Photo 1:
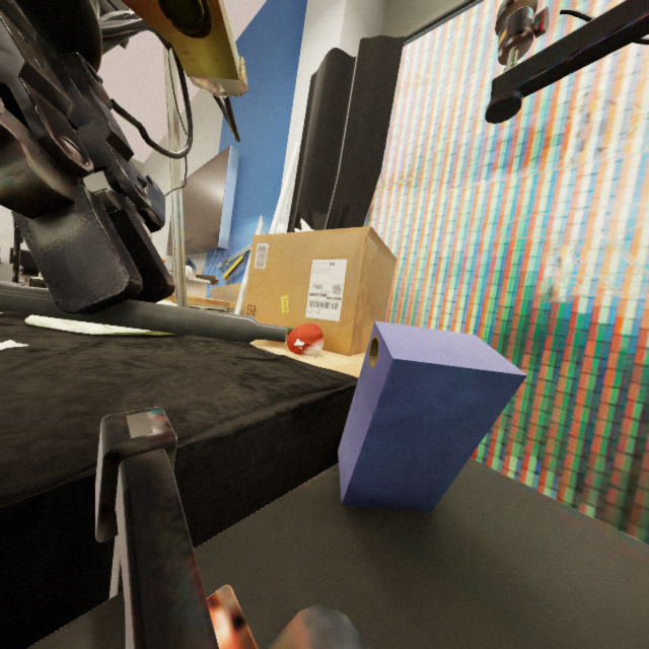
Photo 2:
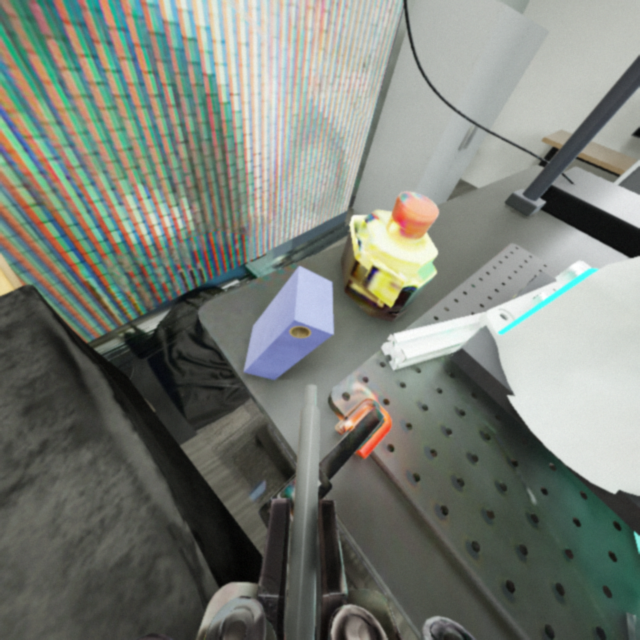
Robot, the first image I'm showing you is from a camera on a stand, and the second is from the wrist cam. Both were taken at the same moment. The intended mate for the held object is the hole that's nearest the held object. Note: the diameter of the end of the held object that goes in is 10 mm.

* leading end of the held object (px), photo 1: [286, 334]
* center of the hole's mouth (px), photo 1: [373, 351]
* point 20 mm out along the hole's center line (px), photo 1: [326, 345]
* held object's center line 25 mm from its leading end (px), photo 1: [218, 325]
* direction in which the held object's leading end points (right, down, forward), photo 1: [0.99, 0.14, 0.06]
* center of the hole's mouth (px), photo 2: [300, 332]
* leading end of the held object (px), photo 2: [311, 386]
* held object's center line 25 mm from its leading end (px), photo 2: [309, 436]
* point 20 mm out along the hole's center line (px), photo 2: [298, 360]
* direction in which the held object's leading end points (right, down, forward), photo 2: [0.03, -0.80, 0.60]
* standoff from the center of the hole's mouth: 36.4 mm
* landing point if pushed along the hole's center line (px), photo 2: [313, 331]
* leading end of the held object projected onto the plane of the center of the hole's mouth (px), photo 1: [380, 347]
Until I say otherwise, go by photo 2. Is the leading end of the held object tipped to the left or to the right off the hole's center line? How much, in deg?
1.0° right
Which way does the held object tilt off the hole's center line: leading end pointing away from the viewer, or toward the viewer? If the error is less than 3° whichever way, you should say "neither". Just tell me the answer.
neither
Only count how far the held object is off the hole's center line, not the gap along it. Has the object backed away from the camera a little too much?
No
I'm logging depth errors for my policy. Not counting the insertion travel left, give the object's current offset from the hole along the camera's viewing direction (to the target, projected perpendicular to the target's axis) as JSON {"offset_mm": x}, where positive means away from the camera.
{"offset_mm": -2.2}
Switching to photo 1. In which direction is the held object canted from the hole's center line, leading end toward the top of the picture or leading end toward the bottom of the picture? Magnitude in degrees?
0.1° down
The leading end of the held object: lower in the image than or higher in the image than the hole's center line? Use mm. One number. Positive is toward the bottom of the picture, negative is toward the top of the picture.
-2.0
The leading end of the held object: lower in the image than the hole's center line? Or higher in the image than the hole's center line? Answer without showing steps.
higher
